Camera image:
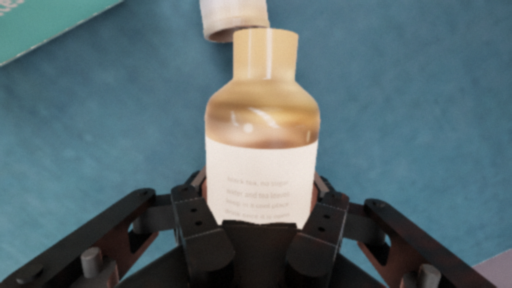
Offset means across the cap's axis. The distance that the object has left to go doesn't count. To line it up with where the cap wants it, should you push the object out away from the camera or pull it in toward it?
Push out
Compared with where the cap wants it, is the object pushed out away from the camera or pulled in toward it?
Pulled in
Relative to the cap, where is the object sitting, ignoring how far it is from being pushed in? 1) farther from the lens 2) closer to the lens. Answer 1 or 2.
2
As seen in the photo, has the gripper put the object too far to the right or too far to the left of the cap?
It has put it too far to the right.
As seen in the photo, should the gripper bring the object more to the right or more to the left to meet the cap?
It should bring it more to the left.
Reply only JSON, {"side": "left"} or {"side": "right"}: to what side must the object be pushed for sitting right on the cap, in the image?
{"side": "left"}
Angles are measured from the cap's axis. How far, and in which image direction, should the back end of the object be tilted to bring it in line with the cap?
9° to the right
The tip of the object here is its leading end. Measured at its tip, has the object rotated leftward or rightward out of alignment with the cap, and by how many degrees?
Rightward, 9°
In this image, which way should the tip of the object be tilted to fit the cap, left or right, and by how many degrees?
Left, 9 degrees
